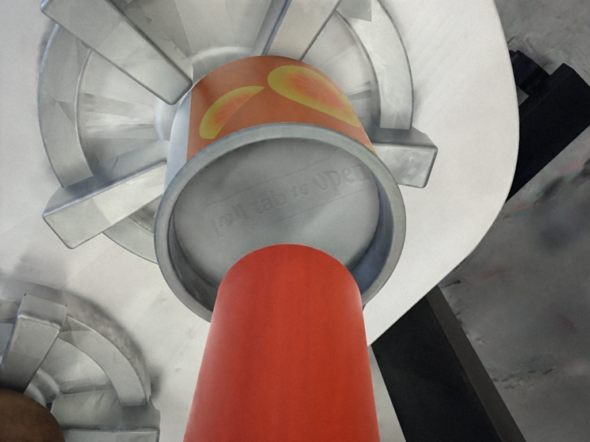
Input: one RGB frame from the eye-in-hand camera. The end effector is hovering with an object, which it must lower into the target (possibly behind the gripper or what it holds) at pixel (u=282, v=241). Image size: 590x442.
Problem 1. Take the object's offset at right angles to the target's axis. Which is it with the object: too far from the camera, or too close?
Too far from the camera, 4.7 mm.

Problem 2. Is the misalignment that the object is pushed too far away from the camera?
Yes

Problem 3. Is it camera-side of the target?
No.

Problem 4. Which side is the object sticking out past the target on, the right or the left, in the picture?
left

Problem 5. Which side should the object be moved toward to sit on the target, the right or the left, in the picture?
right

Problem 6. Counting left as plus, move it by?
-1.6 mm

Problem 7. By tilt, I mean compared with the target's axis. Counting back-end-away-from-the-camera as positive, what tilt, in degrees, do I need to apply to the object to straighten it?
5.6 degrees

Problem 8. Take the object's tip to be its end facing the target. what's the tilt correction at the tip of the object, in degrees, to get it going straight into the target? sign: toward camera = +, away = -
+5.6°

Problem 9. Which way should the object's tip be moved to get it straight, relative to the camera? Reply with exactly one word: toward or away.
toward

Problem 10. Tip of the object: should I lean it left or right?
Left.

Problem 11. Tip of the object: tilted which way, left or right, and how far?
8.1° to the right
